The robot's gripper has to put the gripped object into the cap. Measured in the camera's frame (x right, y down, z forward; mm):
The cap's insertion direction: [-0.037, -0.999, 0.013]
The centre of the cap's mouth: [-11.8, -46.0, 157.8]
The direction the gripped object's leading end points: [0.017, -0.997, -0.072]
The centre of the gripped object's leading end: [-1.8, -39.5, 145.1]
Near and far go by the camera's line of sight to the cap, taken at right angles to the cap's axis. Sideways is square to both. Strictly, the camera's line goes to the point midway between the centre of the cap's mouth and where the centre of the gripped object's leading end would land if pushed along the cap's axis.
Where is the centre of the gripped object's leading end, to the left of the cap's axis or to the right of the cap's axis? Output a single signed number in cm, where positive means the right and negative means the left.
0.9
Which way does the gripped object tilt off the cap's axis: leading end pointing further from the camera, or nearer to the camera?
Nearer
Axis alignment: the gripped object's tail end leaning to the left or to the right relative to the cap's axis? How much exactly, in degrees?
3 deg left
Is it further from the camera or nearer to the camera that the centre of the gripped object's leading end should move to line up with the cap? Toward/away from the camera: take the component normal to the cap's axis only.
Further
